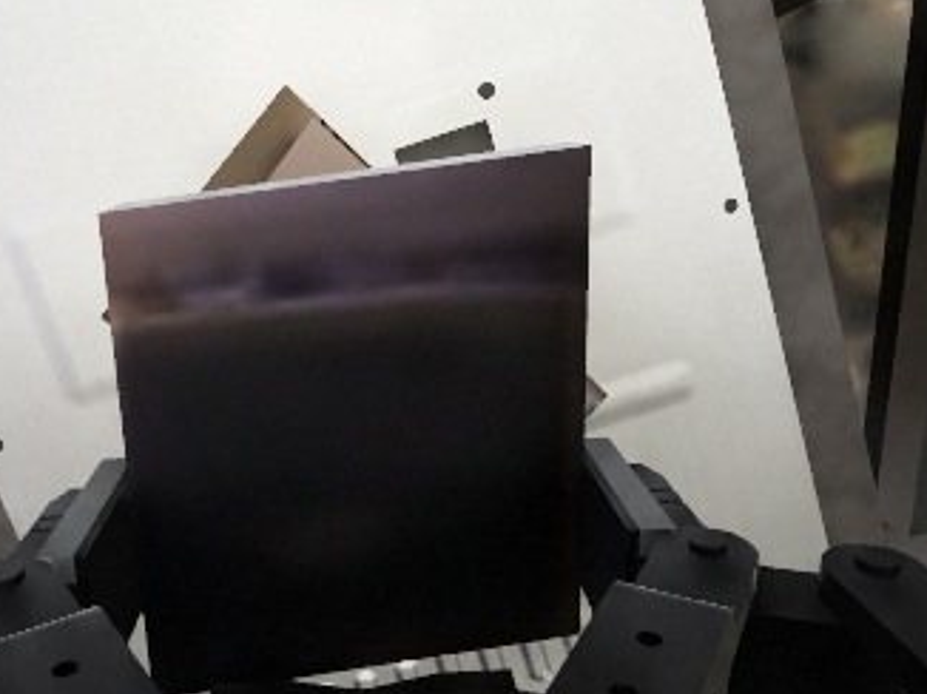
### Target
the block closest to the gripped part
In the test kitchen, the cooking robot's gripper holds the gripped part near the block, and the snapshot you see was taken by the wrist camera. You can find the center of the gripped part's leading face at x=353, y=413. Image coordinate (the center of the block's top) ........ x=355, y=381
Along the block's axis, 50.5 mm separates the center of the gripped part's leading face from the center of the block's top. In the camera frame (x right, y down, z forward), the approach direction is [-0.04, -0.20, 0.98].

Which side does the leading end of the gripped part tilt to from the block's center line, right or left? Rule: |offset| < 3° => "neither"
neither
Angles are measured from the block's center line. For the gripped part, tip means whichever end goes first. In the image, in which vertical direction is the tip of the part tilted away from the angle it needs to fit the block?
Up
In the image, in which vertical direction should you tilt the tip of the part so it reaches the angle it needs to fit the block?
Down
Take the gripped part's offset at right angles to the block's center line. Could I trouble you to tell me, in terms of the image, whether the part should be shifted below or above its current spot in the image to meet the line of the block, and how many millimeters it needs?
Below, 4.8 mm
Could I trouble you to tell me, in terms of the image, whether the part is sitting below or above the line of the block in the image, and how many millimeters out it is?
Above, 4.8 mm
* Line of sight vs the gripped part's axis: 19°
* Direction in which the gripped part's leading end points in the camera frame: [-0.04, -0.29, 0.96]
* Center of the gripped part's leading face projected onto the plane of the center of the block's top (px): x=354, y=360
